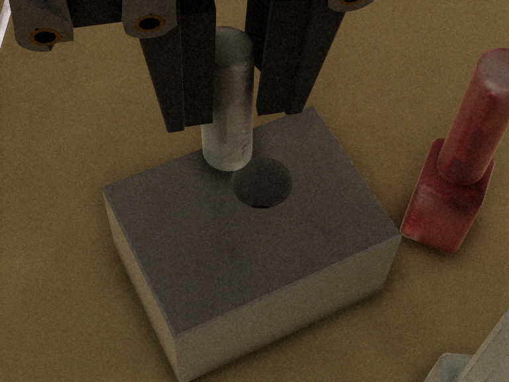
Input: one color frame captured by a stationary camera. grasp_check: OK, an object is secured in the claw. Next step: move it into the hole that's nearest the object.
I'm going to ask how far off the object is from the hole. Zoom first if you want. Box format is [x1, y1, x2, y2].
[140, 0, 410, 270]
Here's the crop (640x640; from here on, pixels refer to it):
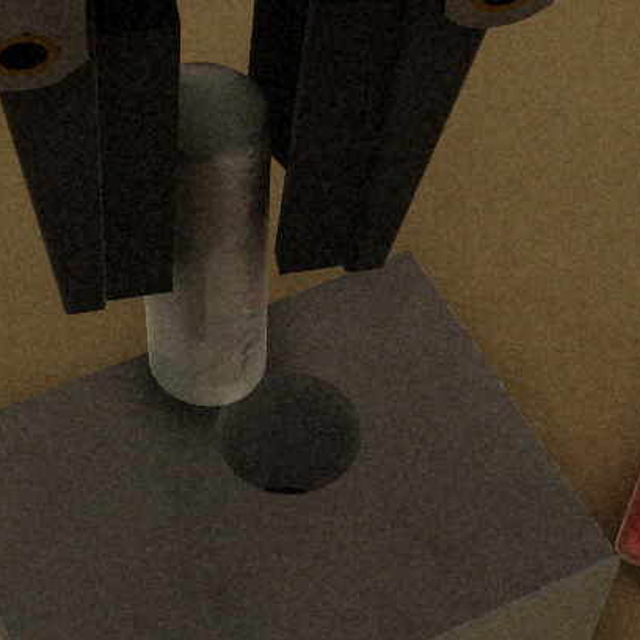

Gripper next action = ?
Shift the object 10.6 mm right and 7.6 mm toward the camera. Then push it straight in.

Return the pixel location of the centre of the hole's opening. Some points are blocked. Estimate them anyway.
(288, 431)

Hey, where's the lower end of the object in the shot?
(207, 365)

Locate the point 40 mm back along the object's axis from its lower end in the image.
(209, 149)

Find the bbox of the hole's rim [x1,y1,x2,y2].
[215, 372, 361, 493]

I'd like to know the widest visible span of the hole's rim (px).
146 px

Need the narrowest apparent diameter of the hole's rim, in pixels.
121 px

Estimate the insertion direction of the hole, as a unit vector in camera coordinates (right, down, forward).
[-0.03, 0.53, 0.85]

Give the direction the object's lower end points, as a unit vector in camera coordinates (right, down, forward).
[-0.03, 0.55, 0.83]

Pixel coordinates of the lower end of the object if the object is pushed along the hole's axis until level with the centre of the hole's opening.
(207, 378)

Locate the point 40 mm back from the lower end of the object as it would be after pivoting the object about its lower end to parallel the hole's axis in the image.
(209, 157)
